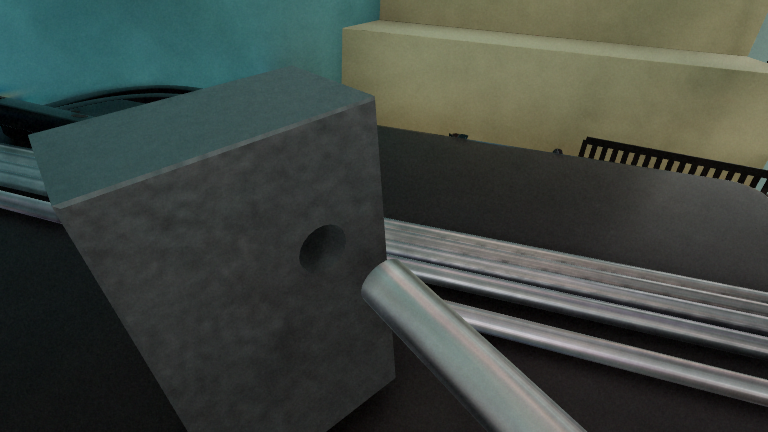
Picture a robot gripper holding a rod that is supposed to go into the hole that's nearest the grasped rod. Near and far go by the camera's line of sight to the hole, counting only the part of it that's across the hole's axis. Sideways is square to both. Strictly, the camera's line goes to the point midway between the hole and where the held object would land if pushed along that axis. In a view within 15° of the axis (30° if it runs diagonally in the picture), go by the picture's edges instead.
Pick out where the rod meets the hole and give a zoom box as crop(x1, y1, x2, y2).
crop(250, 160, 520, 430)
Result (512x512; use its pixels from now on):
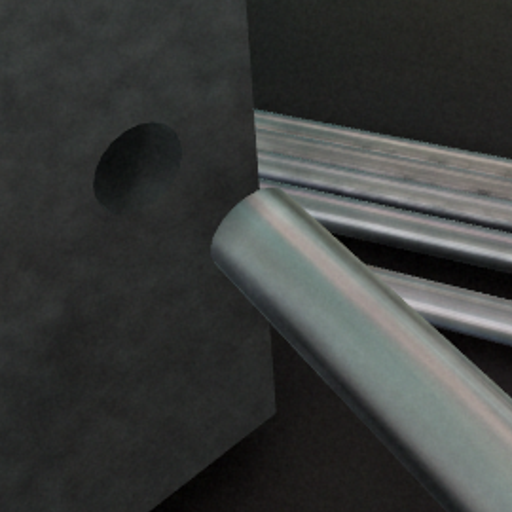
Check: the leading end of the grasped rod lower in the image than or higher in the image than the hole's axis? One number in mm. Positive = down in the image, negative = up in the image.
-3.1
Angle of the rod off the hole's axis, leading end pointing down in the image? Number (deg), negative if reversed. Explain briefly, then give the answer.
Leading end at (250, 227)
30 mm back along its center line: (447, 422)
If it were straight, that would be at (457, 393)
The difference has a component of 28.2 px down in the image
At about 10.87 px/mm, that's 28.2 / 10.87 = 2.6 mm
Its back end leans asin(2.6 / 30) = 5° that way, so its leading end points up in the image
Answer: -5
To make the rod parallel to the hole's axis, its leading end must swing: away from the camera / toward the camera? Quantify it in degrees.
Away, 6 degrees
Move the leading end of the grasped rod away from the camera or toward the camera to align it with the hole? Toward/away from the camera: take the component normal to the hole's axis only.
Toward
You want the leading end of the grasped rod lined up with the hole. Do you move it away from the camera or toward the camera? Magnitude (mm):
Toward, 2.6 mm
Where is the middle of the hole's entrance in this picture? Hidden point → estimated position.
(139, 169)
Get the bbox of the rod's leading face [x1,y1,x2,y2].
[210, 187, 287, 266]
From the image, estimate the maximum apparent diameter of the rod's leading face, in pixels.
99 px
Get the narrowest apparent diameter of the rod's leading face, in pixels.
49 px
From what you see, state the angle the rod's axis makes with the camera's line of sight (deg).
60 degrees
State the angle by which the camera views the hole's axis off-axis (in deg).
45 degrees
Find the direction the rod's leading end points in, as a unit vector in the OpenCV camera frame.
[-0.62, -0.53, 0.58]
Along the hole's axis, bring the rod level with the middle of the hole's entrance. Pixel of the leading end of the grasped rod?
(166, 159)
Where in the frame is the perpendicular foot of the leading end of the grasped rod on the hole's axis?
(222, 239)
